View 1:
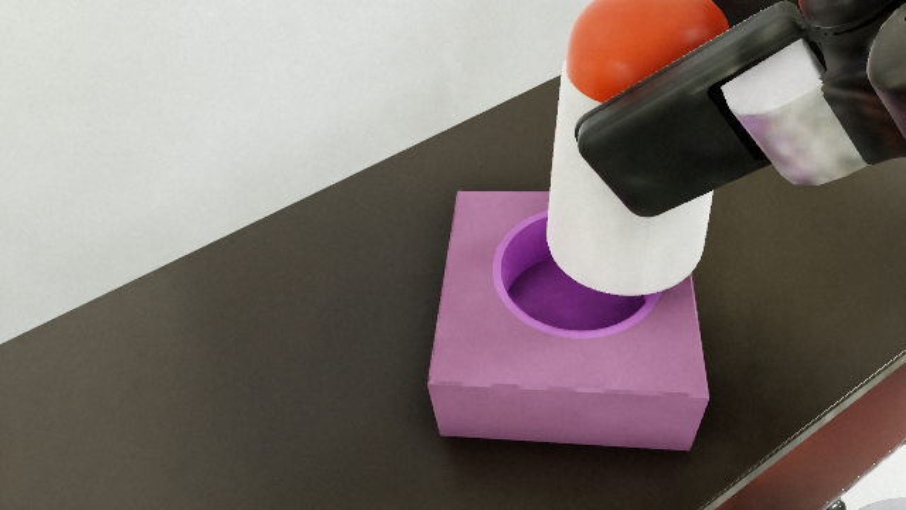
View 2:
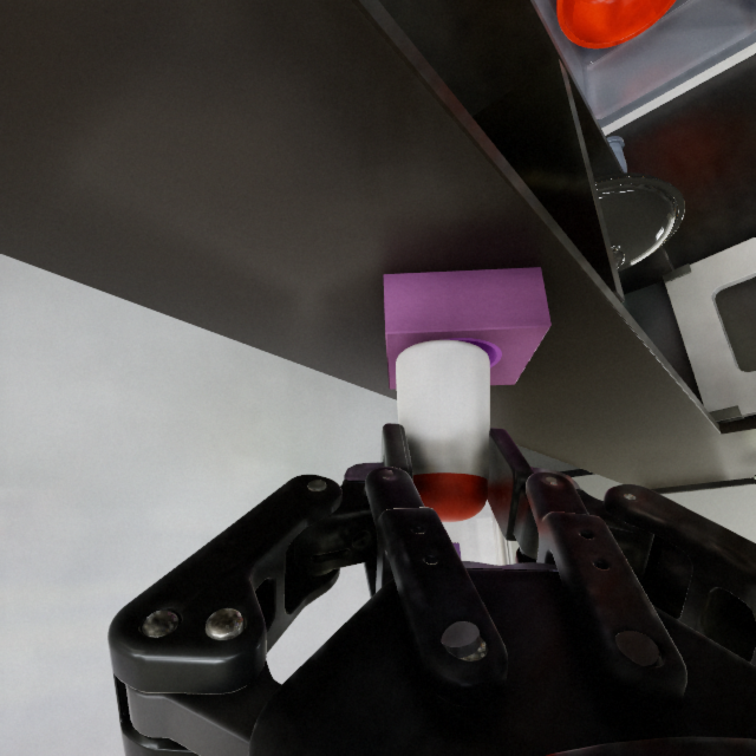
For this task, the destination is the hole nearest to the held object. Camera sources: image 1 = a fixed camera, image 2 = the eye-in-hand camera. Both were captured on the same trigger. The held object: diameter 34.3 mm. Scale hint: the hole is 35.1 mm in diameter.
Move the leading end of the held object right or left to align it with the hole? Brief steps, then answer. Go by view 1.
Leading end at (622, 242), hole at (577, 267)
Gap along the axis ≈ 3.5 mm
Pushed straight in, it lands at (621, 252)
Its miss has a component of 42.7 px right
Scale that way ≈ 4.42 px/mm
Offset = 42.7 / 4.42 = 9.7 mm
=> Left

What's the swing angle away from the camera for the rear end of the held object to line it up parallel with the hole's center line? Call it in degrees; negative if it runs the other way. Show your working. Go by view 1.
Leading end at (622, 242)
50 mm back along its center line: (647, 42)
If it were straight, that would be at (648, 51)
The difference has a component of 8.6 px farther from the camera
At about 3.23 px/mm, that's 8.6 / 3.23 = 2.7 mm
Its rear end leans asin(2.7 / 50) = 3° that way, so its leading end points closer to the camera
=> -3

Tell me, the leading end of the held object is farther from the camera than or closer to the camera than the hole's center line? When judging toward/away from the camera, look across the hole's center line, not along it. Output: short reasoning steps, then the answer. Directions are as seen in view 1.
View 1: leading end at (622, 242), hole at (577, 267)
View 2: leading end at (442, 358), hole at (451, 360)
Let g be the gap along the axis, d the offset away from view 1's camera, and s the offset to the right in view 1
s ≈ 9.7 mm
In view 1 it looks 6.3 mm out along the axis: 0.64 g + 0.77 d - 0.04 s = 6.3
In view 2 it looks -1.1 mm out along the axis: 0.92 g - 0.09 d - 0.39 s = -1.1
Solving: g = 3.5 mm, d = 5.8 mm
=> Farther
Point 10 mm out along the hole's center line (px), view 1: (578, 238)
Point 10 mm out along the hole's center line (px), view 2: (453, 383)
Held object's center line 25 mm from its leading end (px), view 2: (443, 422)
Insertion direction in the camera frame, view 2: [-0.02, -0.93, 0.37]
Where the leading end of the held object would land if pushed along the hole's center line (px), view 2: (441, 349)

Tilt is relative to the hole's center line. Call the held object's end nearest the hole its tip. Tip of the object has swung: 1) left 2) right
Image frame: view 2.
2

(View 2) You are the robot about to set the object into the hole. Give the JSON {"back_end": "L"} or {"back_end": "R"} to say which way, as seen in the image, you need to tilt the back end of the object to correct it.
{"back_end": "R"}

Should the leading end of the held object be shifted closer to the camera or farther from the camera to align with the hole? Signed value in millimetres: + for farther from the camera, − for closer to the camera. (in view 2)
10.7

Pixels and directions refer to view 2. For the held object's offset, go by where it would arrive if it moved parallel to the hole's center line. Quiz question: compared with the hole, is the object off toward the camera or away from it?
Toward it
